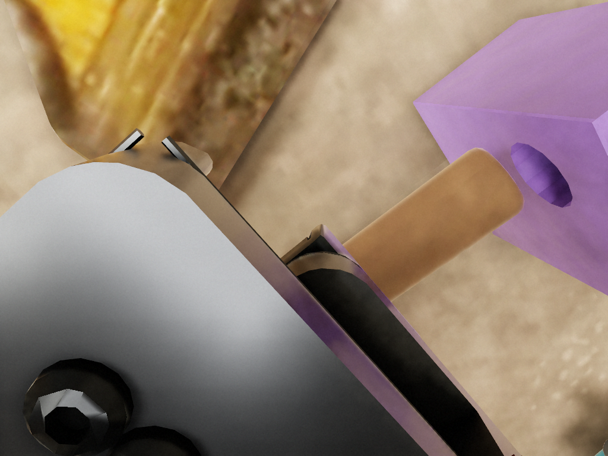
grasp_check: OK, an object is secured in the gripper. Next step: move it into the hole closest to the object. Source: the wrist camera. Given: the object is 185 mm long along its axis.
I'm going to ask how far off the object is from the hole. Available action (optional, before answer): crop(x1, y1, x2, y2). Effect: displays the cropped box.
crop(310, 40, 590, 320)
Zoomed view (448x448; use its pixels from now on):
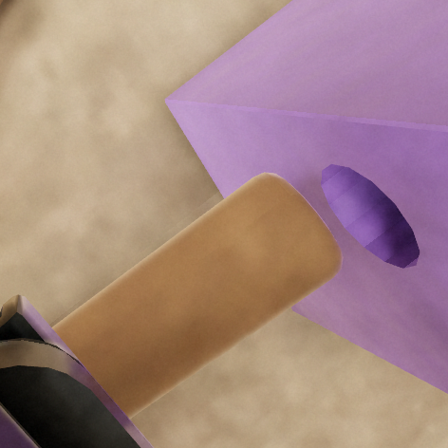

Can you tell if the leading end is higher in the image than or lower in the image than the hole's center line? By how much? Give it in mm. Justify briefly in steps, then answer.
Leading end at x=310, y=214, hole at x=367, y=216
Gap along the axis ≈ 8.6 mm
Pushed straight in, it lands at x=357, y=178
Its miss has a component of 36.6 px up in the image
Scale that way ≈ 6.78 px/mm
Offset = 36.6 / 6.78 = 5.4 mm
So: Higher, 5.4 mm

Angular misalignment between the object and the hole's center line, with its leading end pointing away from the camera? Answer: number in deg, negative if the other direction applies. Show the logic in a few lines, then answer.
If it were straight, the object would be seen about 70° from end-on
It's seen about 81° from end-on
Its tail end leans 81 - 70 = 11° away from the camera, so its leading end points toward the camera
So: -11

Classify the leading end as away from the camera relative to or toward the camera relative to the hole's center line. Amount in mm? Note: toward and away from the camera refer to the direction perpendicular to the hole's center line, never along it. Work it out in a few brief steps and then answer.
Leading end at x=310, y=214, hole at x=367, y=216
Gap along the axis ≈ 8.6 mm
Pushed straight in, it lands at x=357, y=178
Its miss has a component of 18.0 px toward the camera
Scale that way ≈ 2.82 px/mm
Offset = 18.0 / 2.82 = 6.4 mm
So: Toward, 6.4 mm
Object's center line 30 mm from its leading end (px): x=143, y=332
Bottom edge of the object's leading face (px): x=349, y=263
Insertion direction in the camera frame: [0.79, -0.61, -0.03]
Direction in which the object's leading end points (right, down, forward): [0.78, -0.59, -0.22]
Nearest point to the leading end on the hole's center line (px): x=322, y=251
